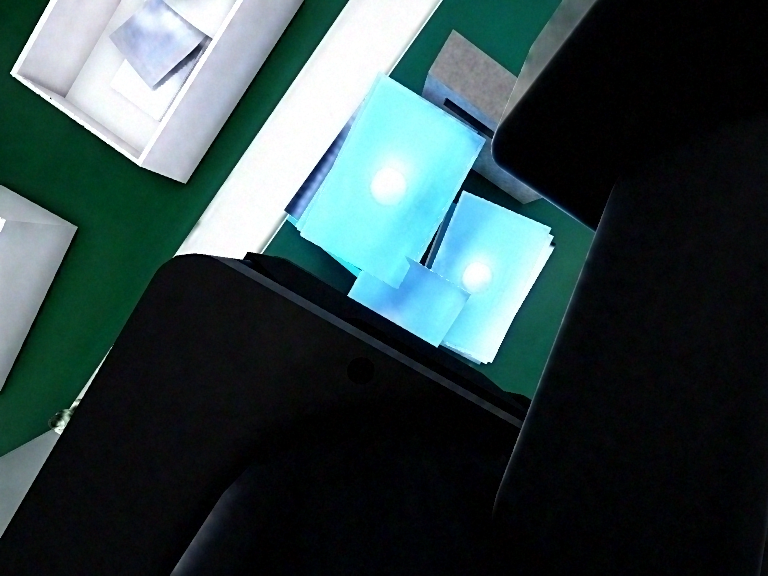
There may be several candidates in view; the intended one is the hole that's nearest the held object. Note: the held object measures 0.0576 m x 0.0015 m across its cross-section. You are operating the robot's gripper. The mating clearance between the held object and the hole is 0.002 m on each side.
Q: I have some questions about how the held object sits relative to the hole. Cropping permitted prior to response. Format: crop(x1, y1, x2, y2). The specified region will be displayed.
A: crop(290, 50, 640, 400)
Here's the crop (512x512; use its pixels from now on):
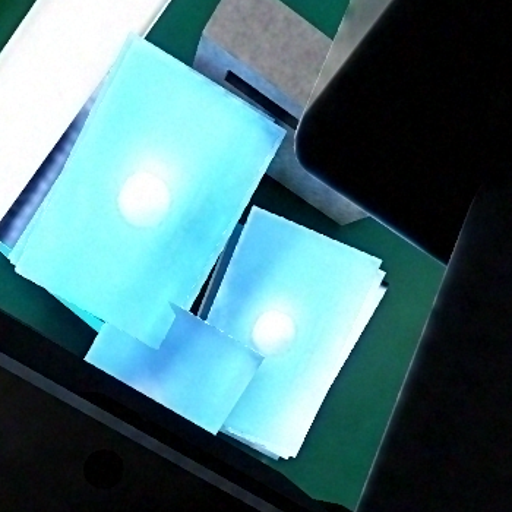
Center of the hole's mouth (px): [299, 127]
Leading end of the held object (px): [199, 317]
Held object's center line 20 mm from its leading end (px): [170, 364]
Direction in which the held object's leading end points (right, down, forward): [0.50, -0.86, -0.12]
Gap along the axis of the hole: 72.8 mm
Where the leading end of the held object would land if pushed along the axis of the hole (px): [312, 138]
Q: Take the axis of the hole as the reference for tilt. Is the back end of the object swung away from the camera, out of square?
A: Yes
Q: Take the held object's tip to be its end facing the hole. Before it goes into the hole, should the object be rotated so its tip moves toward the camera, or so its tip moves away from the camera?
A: It should be rotated so its tip moves away from the camera.
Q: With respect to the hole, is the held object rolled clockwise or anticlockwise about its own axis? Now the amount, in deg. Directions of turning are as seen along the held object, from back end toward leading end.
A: Anticlockwise, 1°
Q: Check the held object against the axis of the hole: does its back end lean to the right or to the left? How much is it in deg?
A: Right, 1°
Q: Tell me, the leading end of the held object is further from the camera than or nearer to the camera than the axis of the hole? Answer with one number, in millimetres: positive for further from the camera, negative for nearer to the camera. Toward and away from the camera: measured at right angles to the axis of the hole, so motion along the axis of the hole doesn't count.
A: +1.7
